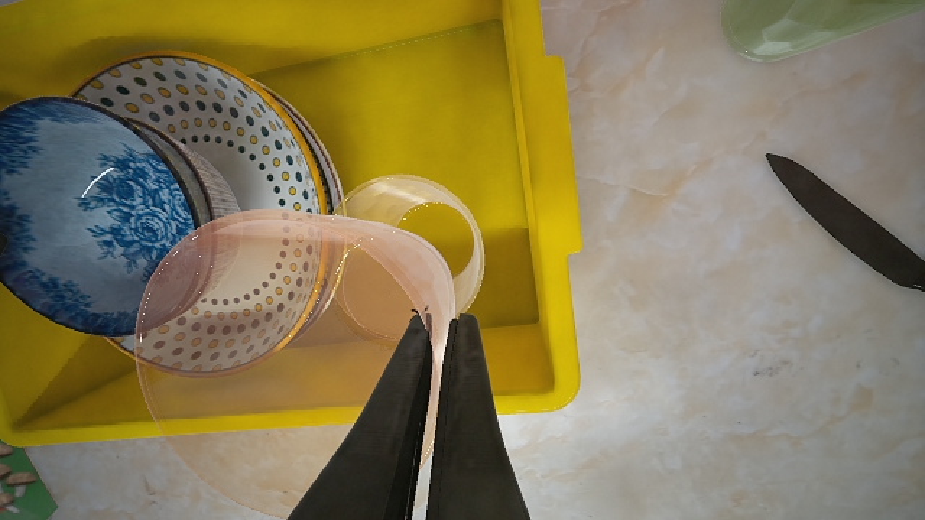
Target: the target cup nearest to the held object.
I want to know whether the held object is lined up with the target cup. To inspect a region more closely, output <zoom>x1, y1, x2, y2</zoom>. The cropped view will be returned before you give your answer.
<zoom>240, 80, 560, 400</zoom>
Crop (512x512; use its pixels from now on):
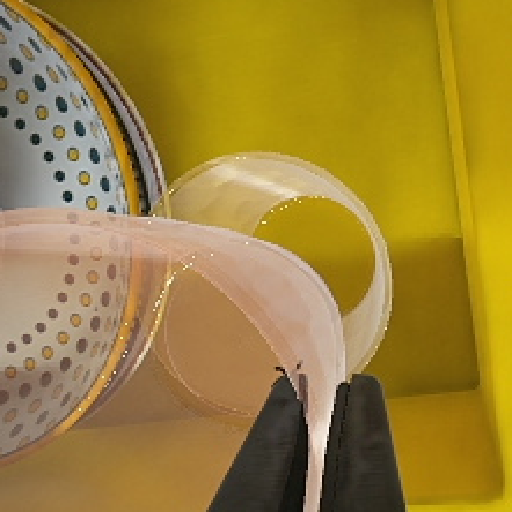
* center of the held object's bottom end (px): (246, 336)
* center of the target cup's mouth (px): (257, 287)
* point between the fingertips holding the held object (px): (319, 404)
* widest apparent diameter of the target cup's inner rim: 254 px
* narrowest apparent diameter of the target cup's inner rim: 241 px
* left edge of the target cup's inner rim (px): (137, 285)
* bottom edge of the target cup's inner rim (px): (261, 409)
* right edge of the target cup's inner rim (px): (385, 290)
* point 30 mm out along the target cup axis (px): (224, 304)
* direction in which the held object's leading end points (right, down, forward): [0.12, -0.16, 0.98]
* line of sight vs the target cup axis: 19°
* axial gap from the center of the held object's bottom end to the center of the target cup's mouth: 2.8 mm
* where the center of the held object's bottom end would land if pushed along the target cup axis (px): (248, 334)
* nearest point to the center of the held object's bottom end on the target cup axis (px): (255, 289)

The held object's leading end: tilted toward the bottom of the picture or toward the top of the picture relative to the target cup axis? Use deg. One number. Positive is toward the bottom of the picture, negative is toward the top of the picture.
-1

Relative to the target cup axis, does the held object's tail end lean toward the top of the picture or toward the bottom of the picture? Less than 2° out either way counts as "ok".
ok

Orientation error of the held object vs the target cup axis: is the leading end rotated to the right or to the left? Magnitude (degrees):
0°

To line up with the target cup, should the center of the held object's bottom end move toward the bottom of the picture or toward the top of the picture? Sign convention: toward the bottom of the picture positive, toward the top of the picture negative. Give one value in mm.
-15.2

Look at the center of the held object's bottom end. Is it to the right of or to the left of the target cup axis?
left
